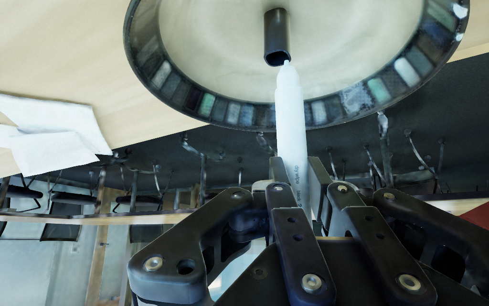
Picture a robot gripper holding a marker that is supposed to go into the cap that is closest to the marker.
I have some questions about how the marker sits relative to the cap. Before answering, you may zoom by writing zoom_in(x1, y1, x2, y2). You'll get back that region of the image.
zoom_in(240, 40, 340, 140)
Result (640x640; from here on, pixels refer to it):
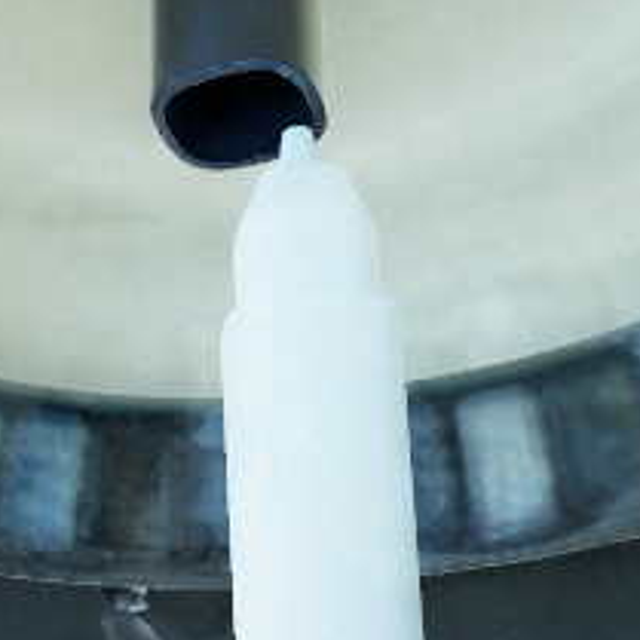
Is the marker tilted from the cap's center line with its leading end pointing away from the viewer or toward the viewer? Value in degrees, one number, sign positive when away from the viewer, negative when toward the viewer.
+1
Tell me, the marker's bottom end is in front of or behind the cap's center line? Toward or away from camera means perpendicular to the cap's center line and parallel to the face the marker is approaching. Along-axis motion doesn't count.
behind
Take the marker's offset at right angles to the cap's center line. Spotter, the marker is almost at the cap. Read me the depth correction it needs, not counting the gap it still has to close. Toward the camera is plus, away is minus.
+2.6 mm
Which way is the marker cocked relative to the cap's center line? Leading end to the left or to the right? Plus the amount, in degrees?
1 degree left
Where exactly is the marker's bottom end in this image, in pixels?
[296, 130]
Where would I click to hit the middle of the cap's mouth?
[239, 118]
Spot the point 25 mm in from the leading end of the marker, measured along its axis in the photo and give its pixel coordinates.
[309, 334]
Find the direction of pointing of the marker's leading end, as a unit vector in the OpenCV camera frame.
[0.00, -0.95, 0.32]
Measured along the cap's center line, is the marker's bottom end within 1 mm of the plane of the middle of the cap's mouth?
yes
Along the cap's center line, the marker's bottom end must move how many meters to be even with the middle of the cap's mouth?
0.0004 m
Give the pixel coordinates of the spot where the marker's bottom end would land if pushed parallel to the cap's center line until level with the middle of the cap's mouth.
[296, 127]
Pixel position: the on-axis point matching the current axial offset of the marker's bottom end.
[239, 121]
